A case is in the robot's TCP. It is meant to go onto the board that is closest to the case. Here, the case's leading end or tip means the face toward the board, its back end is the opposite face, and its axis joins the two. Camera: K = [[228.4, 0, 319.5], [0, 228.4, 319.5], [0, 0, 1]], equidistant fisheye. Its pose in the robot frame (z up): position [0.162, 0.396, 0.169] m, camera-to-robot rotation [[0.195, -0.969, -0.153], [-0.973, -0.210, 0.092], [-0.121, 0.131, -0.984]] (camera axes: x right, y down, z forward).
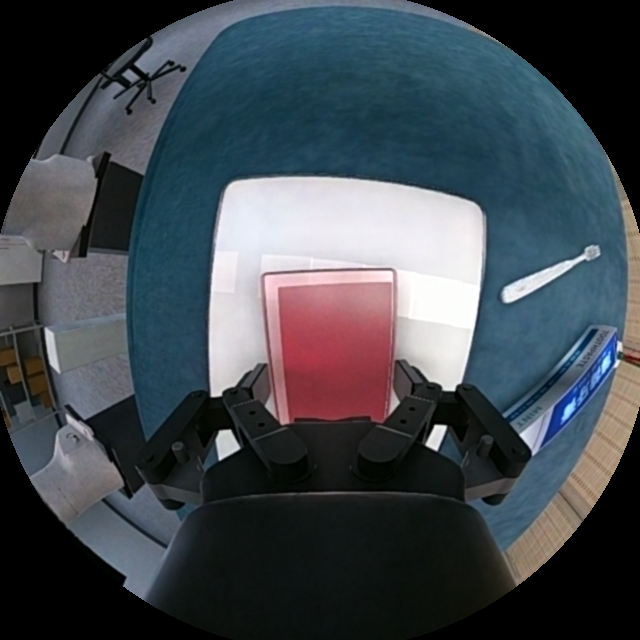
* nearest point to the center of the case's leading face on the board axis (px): [332, 374]
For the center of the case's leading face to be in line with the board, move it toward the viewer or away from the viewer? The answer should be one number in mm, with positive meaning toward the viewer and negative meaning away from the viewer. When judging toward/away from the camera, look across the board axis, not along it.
-1
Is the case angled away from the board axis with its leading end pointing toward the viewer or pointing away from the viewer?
toward
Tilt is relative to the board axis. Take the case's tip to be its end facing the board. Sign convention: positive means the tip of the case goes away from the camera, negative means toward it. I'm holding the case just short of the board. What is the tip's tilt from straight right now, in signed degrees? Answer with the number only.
-2
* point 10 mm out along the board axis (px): [333, 370]
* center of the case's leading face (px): [331, 372]
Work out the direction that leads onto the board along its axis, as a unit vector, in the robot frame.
[0.00, 0.00, -1.00]
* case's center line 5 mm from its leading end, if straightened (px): [331, 375]
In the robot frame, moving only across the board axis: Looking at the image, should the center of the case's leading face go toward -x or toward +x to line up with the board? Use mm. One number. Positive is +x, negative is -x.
-1
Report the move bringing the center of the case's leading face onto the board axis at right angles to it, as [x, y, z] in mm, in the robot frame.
[-1.0, -0.8, 0.0]
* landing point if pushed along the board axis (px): [333, 364]
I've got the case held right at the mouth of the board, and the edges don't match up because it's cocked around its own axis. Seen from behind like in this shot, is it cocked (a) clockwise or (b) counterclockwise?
b
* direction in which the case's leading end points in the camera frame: [0.03, -0.18, 0.98]
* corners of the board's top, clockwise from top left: [224, 175], [486, 202], [416, 499], [217, 467]
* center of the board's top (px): [334, 366]
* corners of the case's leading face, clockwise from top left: [261, 272], [395, 267], [385, 444], [281, 447]
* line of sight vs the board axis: 19 degrees
